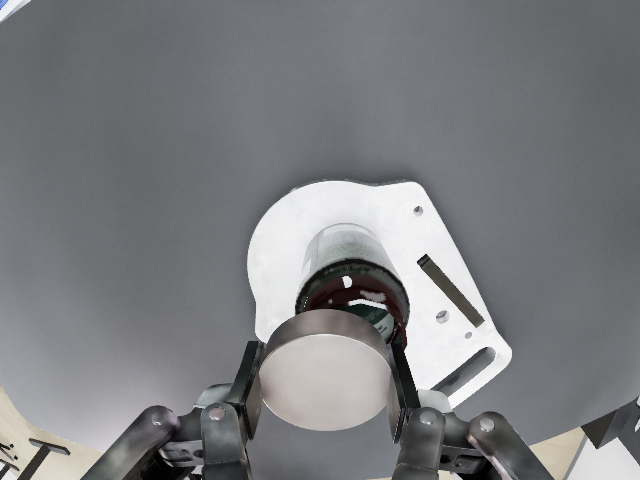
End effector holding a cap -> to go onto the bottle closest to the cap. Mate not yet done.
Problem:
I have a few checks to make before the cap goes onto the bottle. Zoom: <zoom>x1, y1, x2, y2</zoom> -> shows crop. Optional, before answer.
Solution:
<zoom>210, 180, 510, 480</zoom>
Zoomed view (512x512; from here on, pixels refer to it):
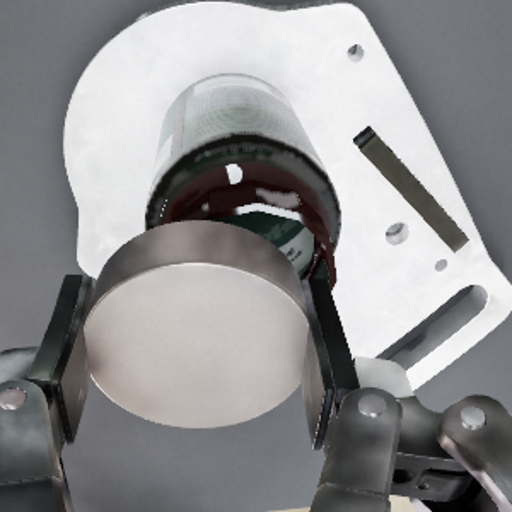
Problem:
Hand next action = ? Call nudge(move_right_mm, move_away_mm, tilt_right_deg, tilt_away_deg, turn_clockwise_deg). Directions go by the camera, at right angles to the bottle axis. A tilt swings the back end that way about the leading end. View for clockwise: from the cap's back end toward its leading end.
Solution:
nudge(14.4, -0.6, 0, 0, 0)
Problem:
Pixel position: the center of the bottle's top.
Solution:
(251, 281)
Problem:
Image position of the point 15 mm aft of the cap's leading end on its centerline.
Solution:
(197, 349)
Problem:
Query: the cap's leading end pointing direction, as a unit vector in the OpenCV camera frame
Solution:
[0.03, -0.29, 0.96]
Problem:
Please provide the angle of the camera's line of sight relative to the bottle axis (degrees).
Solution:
36°
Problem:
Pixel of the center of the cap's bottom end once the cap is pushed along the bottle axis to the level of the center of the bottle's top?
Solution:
(198, 287)
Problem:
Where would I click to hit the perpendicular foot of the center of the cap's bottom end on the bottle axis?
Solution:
(254, 304)
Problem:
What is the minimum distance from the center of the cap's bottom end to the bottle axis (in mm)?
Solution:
14.5 mm
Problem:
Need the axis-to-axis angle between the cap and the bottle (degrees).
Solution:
1°
